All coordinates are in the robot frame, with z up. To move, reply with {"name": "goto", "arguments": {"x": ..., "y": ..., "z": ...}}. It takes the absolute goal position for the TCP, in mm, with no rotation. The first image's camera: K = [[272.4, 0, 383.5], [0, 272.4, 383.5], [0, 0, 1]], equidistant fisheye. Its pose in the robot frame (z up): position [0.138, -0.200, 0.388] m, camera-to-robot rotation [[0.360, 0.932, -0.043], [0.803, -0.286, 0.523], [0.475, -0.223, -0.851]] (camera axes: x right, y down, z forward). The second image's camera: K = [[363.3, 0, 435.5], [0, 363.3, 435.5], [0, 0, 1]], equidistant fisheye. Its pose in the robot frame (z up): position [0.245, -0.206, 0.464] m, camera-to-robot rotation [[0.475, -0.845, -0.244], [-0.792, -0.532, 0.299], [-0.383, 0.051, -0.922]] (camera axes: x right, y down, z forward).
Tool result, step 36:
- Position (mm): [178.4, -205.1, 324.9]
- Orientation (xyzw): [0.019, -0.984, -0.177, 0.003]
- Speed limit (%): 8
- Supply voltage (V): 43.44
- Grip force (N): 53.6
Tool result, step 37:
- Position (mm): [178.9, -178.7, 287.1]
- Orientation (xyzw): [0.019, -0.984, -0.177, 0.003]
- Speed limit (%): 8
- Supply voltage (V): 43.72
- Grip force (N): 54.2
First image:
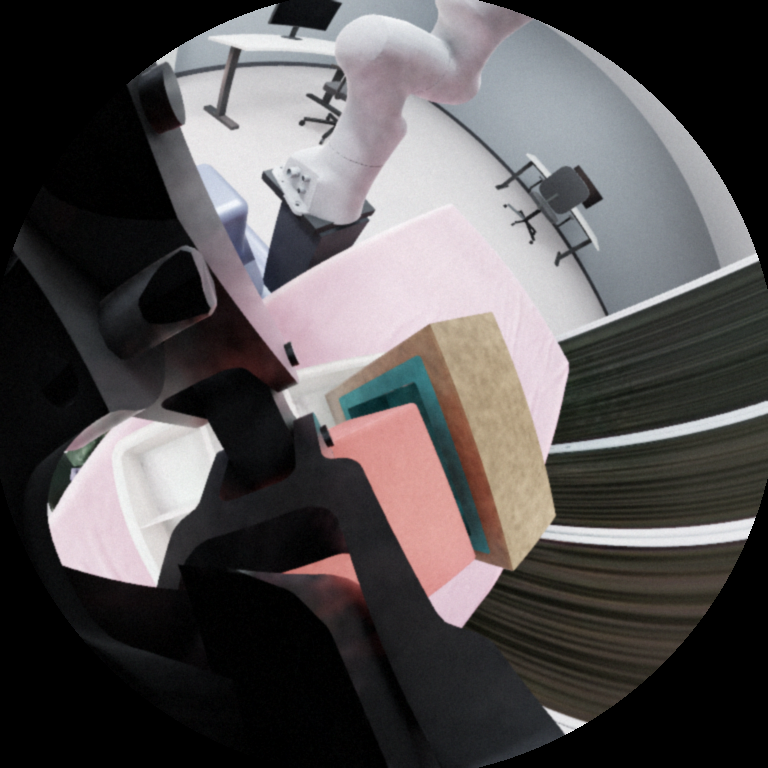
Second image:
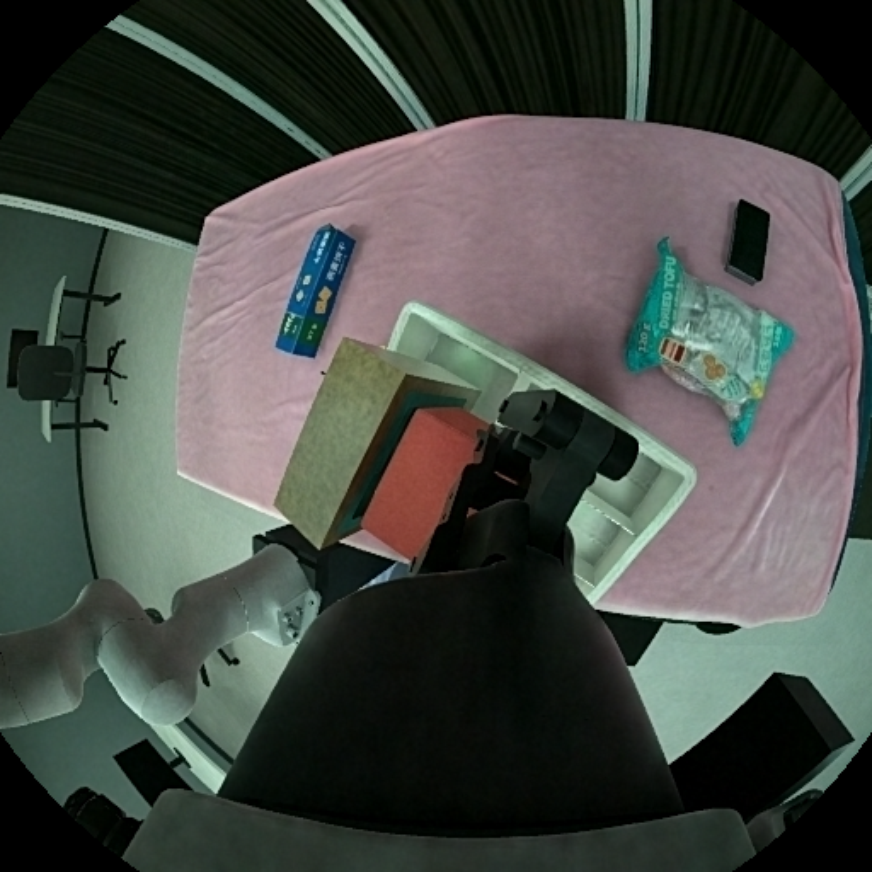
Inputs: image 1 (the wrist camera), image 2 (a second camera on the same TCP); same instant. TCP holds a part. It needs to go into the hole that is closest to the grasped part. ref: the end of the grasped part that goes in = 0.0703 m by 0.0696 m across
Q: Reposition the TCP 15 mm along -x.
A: {"name": "goto", "arguments": {"x": 163.9, "y": -178.7, "z": 287.1}}
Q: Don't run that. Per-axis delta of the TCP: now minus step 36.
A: [0.5, 26.4, -37.8]
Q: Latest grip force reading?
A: 54.2 N
